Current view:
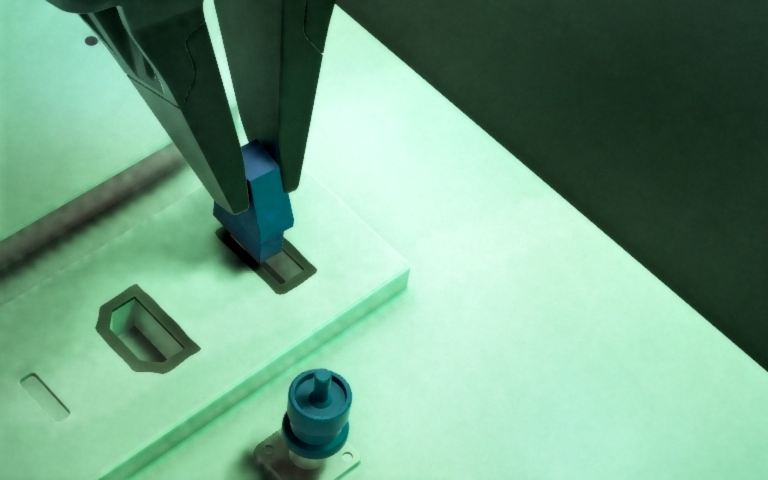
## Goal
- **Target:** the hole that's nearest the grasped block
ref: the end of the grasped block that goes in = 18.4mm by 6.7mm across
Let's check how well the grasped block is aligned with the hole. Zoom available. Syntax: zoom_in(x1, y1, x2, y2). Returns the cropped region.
zoom_in(160, 130, 340, 310)
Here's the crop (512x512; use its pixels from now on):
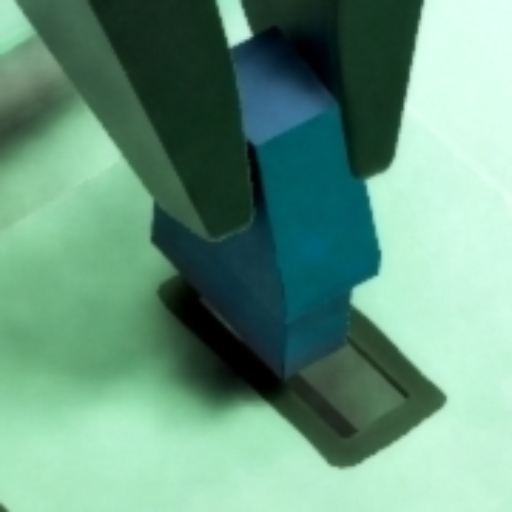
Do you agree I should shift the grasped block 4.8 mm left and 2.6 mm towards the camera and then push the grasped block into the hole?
No. That move goes the wrong way. Turn the grasped block 3 deg counterclockwise, as seen from its rear end. Move the grasped block 4.8 mm right and 2.6 mm towards the camera. Then guide it straight in.
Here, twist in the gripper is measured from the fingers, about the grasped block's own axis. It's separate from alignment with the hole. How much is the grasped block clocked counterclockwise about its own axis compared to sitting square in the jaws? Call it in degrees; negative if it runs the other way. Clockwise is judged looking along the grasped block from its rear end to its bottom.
6
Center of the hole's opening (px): (302, 345)
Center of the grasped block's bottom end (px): (247, 293)
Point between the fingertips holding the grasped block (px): (281, 185)
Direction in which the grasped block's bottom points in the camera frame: [-0.11, 0.64, 0.76]
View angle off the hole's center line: 38 deg
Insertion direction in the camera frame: [-0.10, 0.62, 0.78]
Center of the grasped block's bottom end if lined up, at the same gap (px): (304, 322)
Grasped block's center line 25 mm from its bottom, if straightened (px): (261, 96)
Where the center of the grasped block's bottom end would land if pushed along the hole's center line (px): (246, 316)
